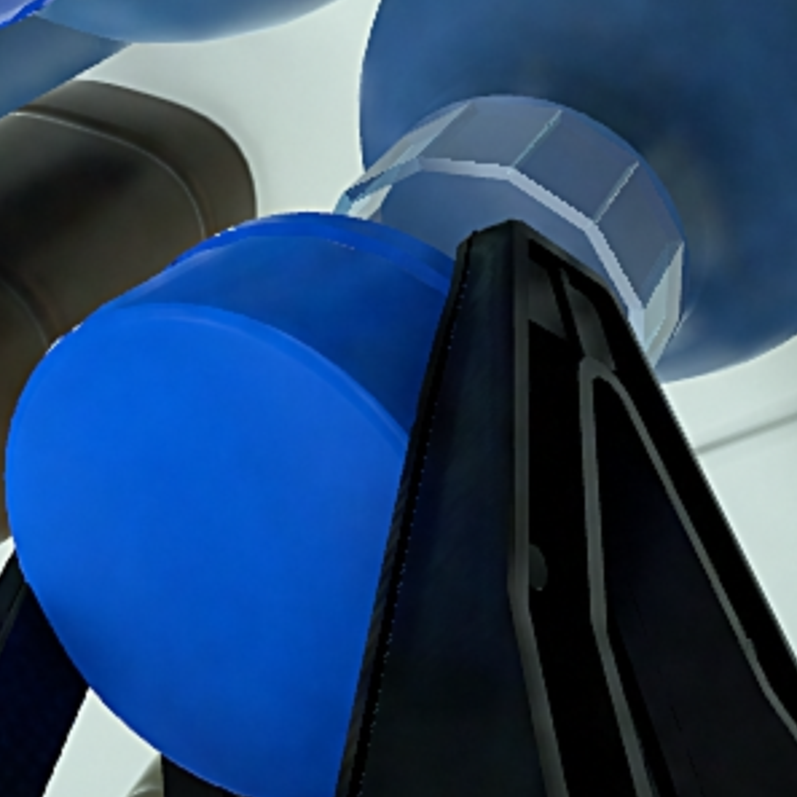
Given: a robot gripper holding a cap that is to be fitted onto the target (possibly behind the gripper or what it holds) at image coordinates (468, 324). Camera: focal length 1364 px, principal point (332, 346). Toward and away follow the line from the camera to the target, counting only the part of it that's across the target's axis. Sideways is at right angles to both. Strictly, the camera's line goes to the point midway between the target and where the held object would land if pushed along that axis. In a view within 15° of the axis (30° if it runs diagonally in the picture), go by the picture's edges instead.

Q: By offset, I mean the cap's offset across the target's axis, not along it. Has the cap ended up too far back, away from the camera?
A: No
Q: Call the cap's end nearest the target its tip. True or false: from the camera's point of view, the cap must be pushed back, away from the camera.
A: True
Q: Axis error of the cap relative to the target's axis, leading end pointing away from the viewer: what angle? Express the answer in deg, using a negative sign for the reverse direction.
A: 6
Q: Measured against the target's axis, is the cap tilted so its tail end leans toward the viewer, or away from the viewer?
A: Toward
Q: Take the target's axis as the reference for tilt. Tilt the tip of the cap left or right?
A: Left
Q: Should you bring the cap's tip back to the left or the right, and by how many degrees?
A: The left, 7°
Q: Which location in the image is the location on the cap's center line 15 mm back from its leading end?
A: (247, 547)
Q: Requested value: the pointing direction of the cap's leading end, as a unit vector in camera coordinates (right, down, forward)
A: [0.48, -0.34, 0.81]
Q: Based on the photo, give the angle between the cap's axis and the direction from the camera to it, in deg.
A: 39°
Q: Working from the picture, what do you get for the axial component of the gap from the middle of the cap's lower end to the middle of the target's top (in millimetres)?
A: 29.7 mm
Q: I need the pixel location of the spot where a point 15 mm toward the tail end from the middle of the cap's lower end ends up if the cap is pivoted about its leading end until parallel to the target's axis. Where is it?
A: (256, 574)
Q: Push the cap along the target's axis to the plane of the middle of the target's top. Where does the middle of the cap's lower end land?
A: (470, 301)
